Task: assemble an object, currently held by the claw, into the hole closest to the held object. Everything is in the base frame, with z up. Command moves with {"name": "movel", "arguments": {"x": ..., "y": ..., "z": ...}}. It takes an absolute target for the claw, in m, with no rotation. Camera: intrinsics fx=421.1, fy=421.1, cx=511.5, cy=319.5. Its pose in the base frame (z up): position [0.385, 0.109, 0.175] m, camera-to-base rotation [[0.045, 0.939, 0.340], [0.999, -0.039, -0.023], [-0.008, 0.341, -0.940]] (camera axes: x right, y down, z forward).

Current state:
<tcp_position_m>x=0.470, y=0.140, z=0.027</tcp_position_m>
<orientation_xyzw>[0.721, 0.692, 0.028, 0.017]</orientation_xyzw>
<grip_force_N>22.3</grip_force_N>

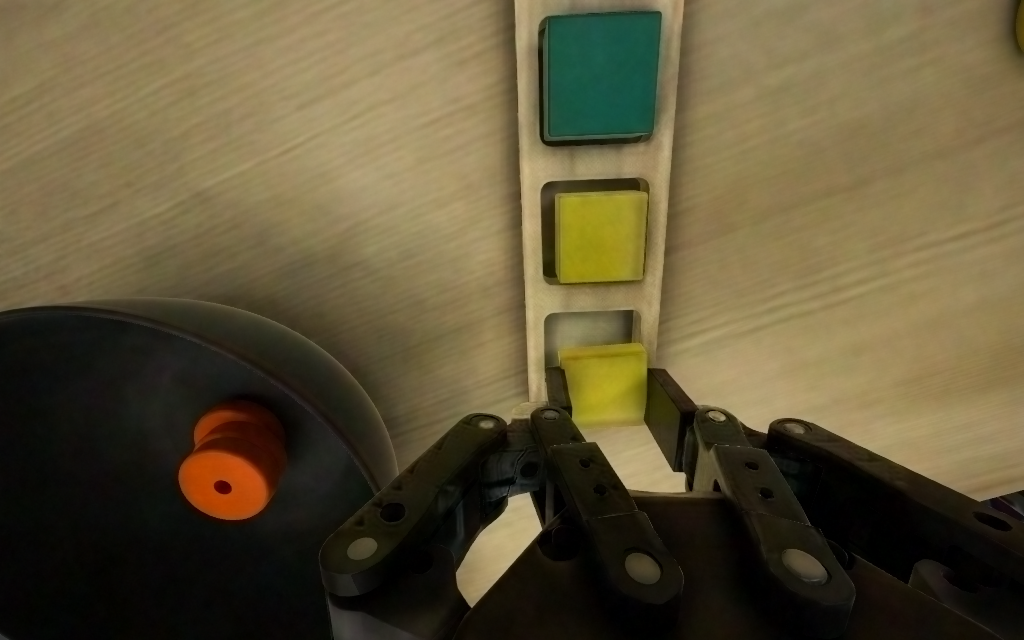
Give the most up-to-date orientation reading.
[0.721, 0.692, 0.028, 0.017]

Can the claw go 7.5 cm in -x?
{"name": "movel", "arguments": {"x": 0.395, "y": 0.140, "z": 0.027}}
